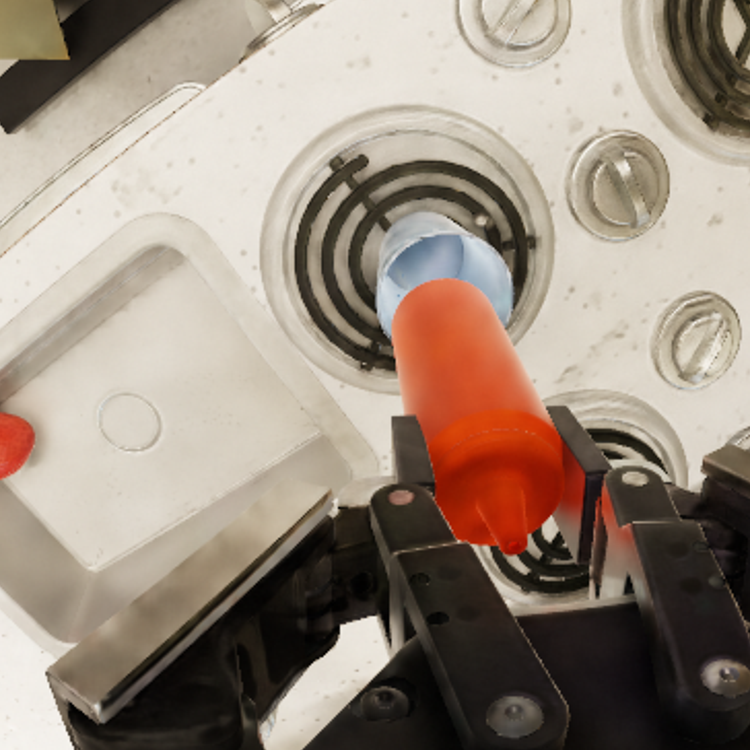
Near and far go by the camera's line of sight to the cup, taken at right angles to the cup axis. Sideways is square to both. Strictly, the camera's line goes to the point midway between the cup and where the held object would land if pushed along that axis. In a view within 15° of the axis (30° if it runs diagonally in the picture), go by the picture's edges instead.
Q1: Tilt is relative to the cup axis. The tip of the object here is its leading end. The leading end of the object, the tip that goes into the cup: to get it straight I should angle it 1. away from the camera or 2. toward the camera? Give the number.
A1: 1
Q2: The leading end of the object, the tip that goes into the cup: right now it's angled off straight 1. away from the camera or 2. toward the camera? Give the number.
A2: 2
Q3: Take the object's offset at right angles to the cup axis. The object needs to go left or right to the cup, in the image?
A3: Right
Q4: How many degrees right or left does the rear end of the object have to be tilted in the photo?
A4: 3.6° right.
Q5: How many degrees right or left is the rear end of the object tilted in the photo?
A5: 3.6° left.
